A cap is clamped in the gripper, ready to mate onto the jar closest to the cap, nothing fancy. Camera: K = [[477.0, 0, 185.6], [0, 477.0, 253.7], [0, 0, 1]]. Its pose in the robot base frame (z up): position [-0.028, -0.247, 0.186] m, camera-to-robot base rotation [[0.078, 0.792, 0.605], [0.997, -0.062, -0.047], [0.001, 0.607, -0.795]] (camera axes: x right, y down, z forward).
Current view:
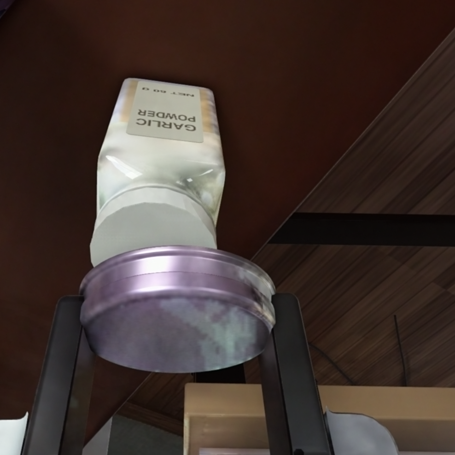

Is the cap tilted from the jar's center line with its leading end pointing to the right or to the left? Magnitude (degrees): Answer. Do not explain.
left, 2°
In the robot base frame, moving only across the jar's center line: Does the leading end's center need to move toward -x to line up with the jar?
no
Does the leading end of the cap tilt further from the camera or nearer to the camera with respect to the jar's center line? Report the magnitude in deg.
nearer, 18°
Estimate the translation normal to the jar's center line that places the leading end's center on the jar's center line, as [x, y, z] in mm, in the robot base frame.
[13.2, -8.9, 0.0]
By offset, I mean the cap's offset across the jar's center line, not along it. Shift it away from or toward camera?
Away
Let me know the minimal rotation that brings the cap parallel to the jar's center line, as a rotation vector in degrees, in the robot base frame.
[-1, -18, 0]
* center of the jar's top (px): [153, 256]
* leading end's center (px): [177, 297]
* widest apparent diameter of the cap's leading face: 196 px
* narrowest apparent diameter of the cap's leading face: 94 px
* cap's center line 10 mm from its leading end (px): [177, 337]
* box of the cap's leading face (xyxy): [79, 242, 275, 337]
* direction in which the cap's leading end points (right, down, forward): [-0.01, -0.83, 0.56]
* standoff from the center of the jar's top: 33.4 mm
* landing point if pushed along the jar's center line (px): [179, 218]
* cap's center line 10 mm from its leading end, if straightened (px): [177, 329]
